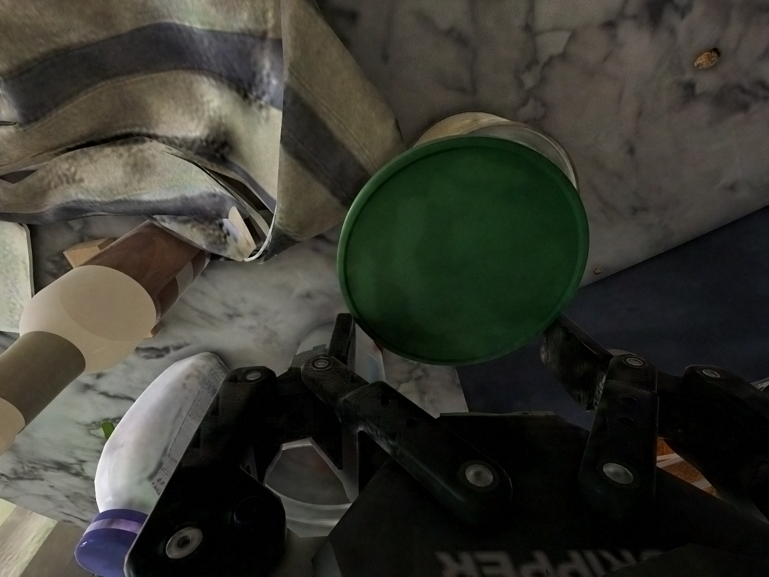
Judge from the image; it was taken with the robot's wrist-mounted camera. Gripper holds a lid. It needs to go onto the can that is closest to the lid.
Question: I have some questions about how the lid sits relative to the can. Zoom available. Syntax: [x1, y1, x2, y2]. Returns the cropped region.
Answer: [250, 0, 730, 480]
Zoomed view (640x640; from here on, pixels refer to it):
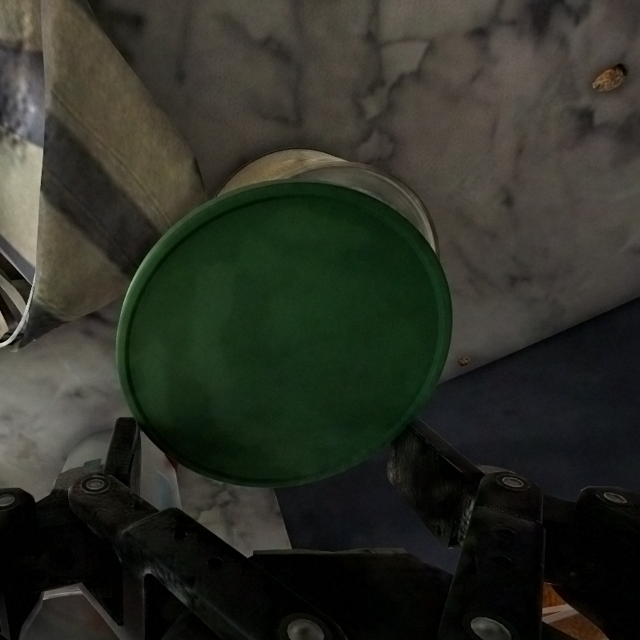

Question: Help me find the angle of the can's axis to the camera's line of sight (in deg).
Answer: 26°

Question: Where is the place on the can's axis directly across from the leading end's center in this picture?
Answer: (371, 345)

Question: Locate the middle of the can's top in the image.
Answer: (323, 287)

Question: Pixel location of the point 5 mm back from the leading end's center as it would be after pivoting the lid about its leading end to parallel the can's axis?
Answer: (281, 357)

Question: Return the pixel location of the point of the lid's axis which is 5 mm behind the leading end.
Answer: (281, 357)

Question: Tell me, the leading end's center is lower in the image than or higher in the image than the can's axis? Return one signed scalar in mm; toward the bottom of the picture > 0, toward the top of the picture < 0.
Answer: 0.8

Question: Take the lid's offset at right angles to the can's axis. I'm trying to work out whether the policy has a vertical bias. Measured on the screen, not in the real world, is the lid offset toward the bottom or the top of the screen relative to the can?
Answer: Bottom

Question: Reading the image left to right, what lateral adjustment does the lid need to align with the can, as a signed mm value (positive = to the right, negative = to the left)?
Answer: +27.0 mm

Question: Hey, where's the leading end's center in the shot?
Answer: (278, 349)

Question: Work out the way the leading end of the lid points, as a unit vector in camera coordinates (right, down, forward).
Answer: [-0.02, -0.49, 0.87]

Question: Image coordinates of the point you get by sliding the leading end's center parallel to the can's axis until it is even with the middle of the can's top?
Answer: (251, 289)

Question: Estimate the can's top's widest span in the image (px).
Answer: 244 px

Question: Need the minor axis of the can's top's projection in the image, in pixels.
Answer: 208 px

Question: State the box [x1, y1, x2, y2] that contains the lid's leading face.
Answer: [117, 178, 441, 474]

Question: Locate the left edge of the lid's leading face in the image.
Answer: (117, 351)
